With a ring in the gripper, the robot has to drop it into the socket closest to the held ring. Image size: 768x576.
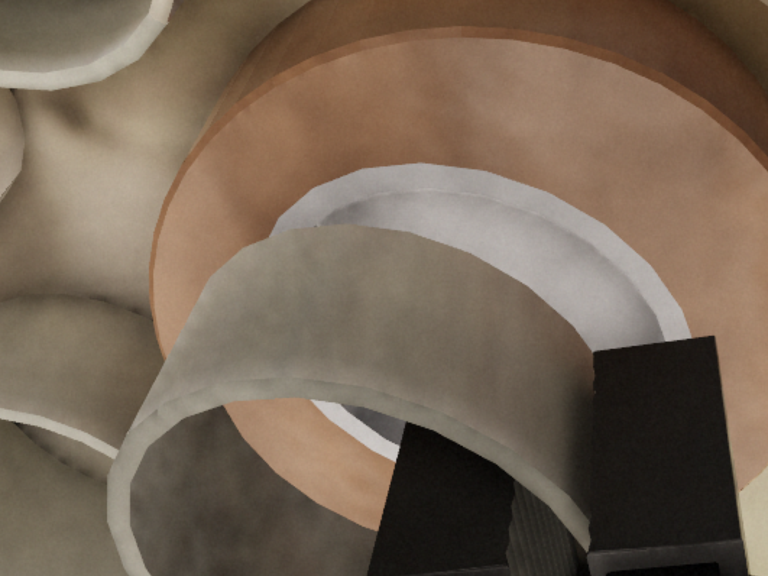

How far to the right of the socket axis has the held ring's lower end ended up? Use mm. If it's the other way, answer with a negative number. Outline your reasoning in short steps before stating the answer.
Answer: Leading end at [408, 406], socket at [478, 347]
Gap along the axis ≈ 13.8 mm
Pushed straight in, it lands at [431, 295]
Its miss has a component of 55.3 px to the left
Scale that way ≈ 11.88 px/mm
Offset = 55.3 / 11.88 = 4.7 mm
Answer: -4.7

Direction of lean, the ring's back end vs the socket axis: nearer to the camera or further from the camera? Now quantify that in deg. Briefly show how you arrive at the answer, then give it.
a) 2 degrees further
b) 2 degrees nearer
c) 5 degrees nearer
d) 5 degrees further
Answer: Leading end at [408, 406]
10 mm back along its center line: [389, 496]
If it were straight, that would be at [389, 505]
The difference has a component of 8.4 px nearer to the camera
At about 10.28 px/mm, that's 8.4 / 10.28 = 0.8 mm
Its back end leans asin(0.8 / 10) = 5° that way, so its leading end points further from the camera
Answer: c

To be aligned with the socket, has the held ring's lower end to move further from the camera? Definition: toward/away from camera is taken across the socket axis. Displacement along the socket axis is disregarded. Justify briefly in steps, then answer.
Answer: Leading end at [408, 406], socket at [478, 347]
Gap along the axis ≈ 13.8 mm
Pushed straight in, it lands at [431, 295]
Its miss has a component of 43.5 px nearer to the camera
Scale that way ≈ 9.34 px/mm
Offset = 43.5 / 9.34 = 4.7 mm
Answer: Yes
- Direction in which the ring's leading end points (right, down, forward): [0.11, -0.54, 0.84]
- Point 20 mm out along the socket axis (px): [454, 522]
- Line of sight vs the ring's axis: 38 degrees
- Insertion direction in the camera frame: [0.11, -0.61, 0.79]
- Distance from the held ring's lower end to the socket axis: 6.6 mm
